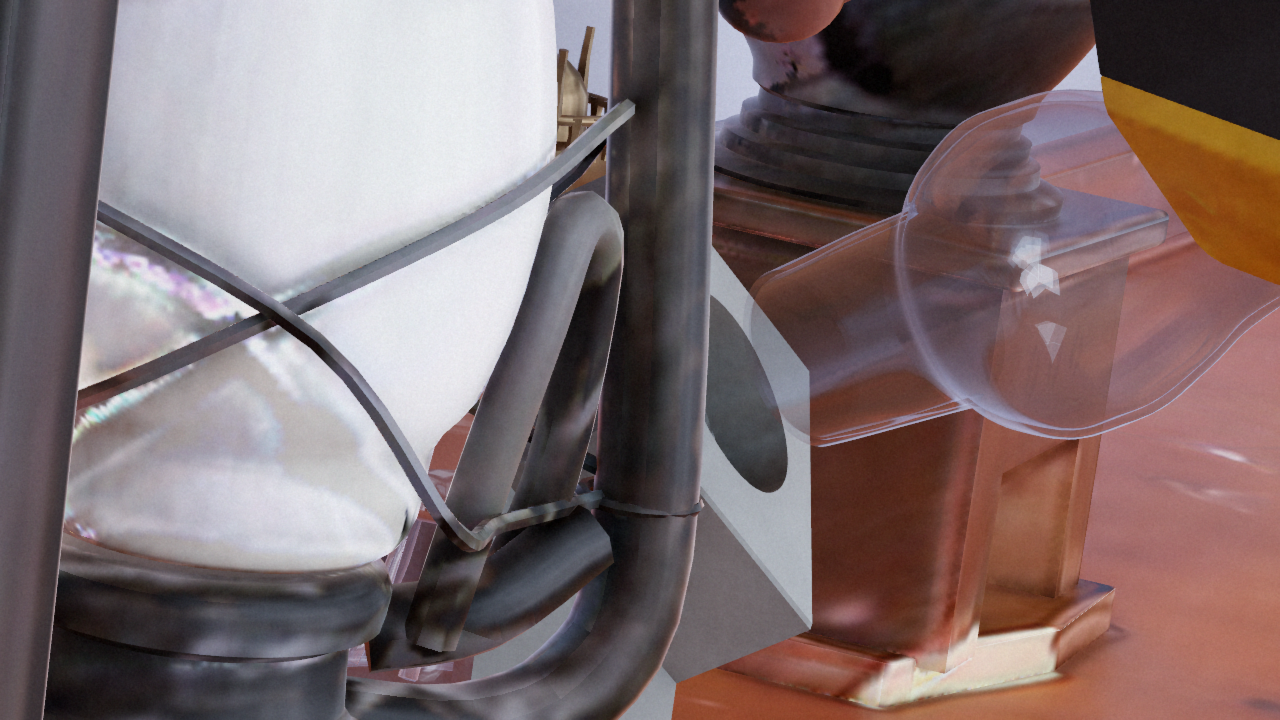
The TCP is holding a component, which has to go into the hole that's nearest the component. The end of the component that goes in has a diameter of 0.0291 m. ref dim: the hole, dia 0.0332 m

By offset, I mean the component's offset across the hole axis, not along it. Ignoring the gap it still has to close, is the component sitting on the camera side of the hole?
Yes
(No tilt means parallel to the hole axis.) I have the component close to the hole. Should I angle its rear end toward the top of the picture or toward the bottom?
Top
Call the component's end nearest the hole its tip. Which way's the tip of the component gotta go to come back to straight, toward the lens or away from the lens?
Toward
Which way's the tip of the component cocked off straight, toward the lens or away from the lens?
Away
